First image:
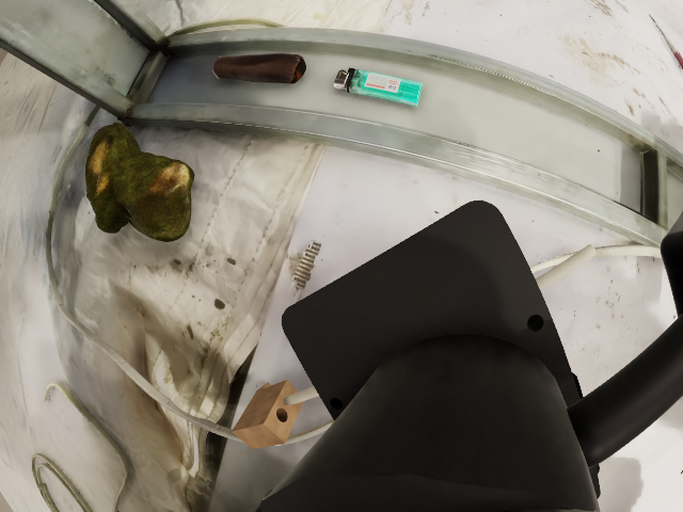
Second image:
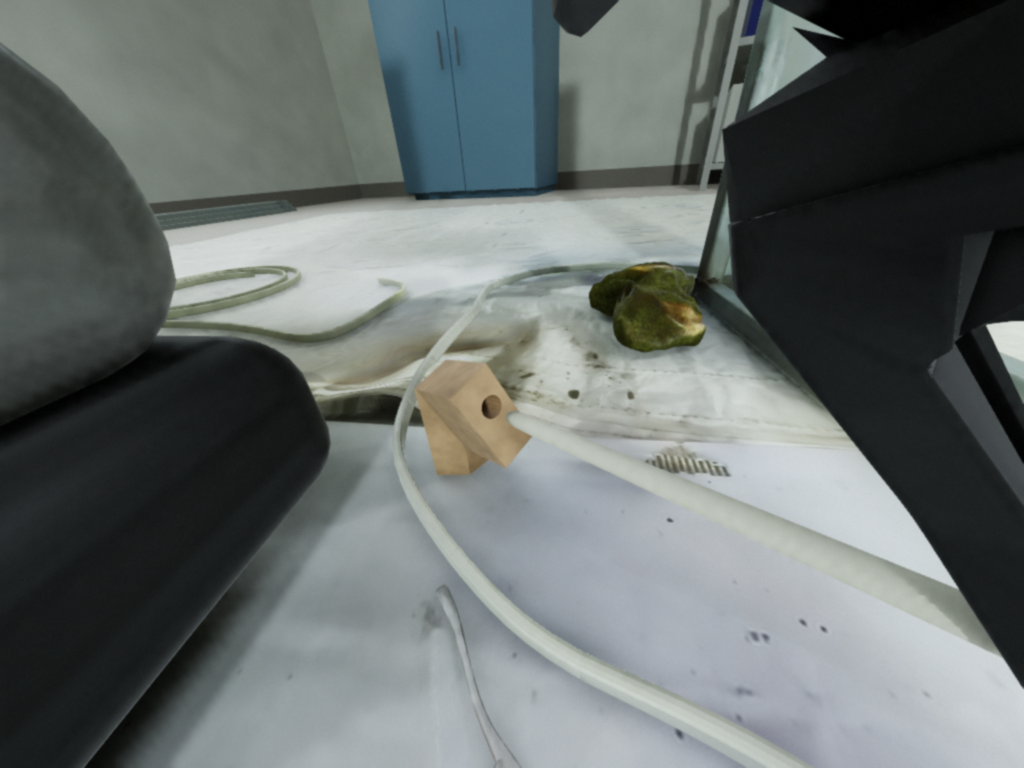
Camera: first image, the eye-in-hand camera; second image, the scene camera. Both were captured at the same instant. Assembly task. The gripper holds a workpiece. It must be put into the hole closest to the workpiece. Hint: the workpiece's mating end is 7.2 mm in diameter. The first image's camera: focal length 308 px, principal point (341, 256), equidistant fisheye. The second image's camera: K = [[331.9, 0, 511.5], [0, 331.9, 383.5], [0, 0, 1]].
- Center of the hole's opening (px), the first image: (282, 415)
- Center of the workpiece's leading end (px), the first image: (284, 402)
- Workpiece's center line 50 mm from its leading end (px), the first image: (342, 381)
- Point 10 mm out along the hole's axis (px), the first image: (292, 412)
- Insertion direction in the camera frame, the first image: [-0.77, 0.51, 0.38]
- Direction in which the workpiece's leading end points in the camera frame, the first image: [-0.82, 0.49, 0.31]
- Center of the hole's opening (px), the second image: (491, 407)
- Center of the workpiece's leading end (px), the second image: (508, 415)
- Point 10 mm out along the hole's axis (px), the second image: (505, 410)
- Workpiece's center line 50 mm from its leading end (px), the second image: (600, 455)
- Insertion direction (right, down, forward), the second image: [-0.61, -0.10, 0.79]
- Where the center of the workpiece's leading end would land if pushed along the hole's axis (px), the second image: (507, 415)
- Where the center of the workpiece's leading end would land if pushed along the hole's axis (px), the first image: (283, 402)
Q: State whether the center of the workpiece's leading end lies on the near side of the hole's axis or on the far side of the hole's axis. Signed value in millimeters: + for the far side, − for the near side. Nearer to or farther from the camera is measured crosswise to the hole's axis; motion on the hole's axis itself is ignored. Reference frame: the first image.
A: +5.4
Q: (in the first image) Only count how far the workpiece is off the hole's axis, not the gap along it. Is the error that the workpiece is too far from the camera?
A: Yes
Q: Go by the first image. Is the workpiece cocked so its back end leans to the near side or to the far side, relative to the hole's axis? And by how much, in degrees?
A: Far side, 5°
